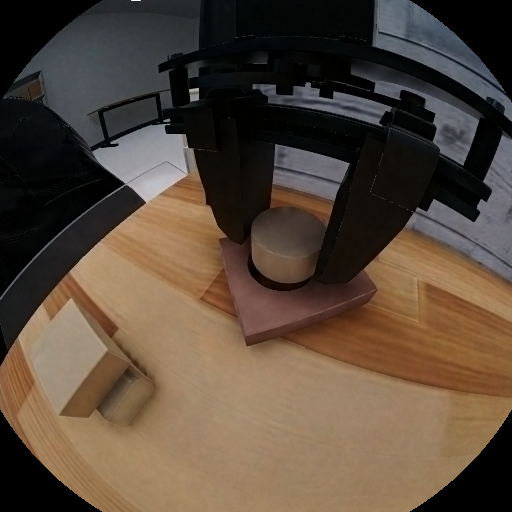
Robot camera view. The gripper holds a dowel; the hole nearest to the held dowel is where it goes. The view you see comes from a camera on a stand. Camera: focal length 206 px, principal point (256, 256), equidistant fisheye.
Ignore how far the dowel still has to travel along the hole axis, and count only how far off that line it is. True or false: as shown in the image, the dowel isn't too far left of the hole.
True
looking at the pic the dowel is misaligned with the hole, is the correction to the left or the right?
to the left
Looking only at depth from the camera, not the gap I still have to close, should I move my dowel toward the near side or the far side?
Toward the near side.
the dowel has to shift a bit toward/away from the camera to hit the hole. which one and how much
toward, 1 mm
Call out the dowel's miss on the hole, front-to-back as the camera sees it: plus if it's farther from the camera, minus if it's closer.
+1 mm
